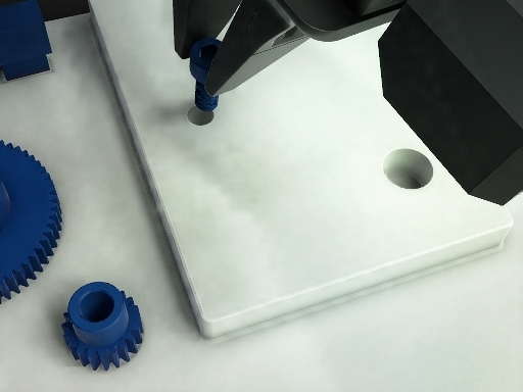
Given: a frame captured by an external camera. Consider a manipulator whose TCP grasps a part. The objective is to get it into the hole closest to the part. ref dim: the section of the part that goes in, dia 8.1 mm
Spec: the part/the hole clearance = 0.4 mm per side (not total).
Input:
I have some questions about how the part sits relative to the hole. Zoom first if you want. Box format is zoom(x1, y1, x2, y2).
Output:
zoom(150, 10, 280, 140)
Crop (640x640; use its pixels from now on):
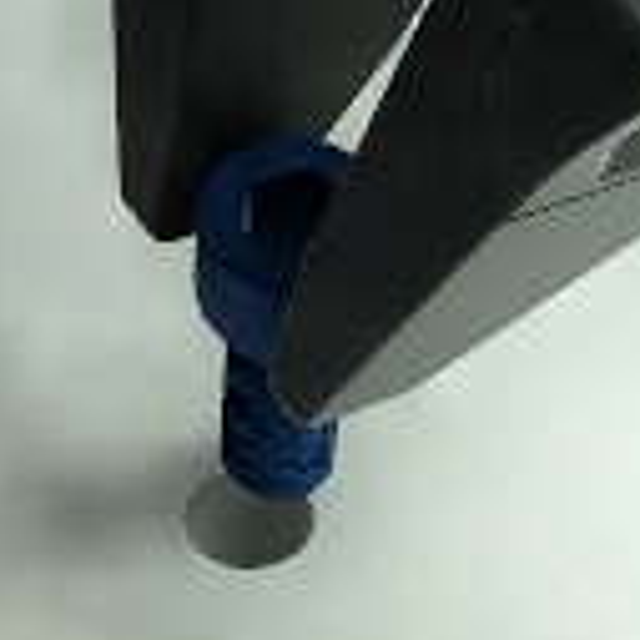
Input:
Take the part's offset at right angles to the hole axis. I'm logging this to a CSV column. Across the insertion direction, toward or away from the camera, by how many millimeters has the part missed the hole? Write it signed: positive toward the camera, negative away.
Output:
-3.6
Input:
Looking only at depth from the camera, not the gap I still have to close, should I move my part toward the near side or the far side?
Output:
Toward the near side.
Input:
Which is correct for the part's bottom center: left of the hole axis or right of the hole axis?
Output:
right
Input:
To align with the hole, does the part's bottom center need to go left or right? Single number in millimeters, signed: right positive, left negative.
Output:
-2.1
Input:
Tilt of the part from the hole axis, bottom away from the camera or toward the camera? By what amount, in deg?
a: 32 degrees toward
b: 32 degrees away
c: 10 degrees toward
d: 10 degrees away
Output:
d
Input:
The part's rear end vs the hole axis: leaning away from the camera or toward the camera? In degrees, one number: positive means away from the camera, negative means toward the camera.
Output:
-10
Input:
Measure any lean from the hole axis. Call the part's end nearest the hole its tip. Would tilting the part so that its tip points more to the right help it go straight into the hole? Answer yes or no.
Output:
yes
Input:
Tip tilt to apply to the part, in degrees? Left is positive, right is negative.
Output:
-3°
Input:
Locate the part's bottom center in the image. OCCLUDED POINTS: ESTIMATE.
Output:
(276, 454)
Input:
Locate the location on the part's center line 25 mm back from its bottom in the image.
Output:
(294, 246)
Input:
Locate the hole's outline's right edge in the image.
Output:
(313, 516)
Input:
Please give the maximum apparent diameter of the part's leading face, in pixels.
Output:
116 px
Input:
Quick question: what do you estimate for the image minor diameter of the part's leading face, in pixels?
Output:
98 px
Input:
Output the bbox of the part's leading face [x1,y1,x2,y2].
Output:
[219, 405, 334, 504]
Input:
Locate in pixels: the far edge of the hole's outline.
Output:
(247, 468)
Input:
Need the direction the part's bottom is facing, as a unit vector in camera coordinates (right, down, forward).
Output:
[-0.11, 0.42, 0.90]
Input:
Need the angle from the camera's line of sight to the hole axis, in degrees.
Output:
41 degrees
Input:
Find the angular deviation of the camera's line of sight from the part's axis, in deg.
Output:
32 degrees
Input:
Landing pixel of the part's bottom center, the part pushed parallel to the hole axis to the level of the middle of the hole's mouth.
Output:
(277, 477)
